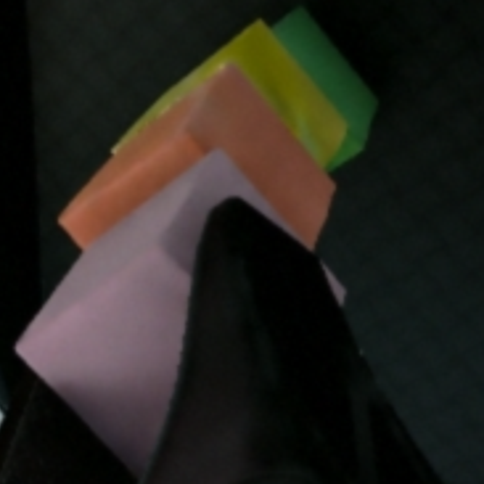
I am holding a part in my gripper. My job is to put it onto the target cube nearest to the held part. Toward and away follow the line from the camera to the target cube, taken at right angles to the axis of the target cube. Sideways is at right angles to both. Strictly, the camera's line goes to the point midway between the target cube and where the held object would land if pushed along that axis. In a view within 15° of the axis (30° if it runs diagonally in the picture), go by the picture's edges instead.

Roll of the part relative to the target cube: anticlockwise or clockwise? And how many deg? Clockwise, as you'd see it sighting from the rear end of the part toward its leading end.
1° anticlockwise
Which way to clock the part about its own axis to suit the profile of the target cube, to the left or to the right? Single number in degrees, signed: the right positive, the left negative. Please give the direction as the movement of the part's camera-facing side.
1
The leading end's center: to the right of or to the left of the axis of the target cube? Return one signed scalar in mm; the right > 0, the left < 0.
7.6
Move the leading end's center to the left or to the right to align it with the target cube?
Left
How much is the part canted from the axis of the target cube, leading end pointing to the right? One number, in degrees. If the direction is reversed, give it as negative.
-1
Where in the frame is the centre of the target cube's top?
[176, 246]
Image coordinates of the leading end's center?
[213, 266]
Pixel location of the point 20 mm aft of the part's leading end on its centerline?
[182, 328]
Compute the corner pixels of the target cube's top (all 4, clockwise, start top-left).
[53, 221], [181, 123], [309, 272], [171, 355]
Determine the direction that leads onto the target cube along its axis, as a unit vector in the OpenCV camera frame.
[0.32, -0.41, 0.86]
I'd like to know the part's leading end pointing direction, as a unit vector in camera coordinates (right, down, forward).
[0.30, -0.42, 0.86]
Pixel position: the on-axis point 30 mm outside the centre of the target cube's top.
[120, 337]
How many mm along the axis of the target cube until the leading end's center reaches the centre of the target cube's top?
2.6 mm
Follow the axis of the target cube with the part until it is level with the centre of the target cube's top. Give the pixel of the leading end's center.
[217, 259]
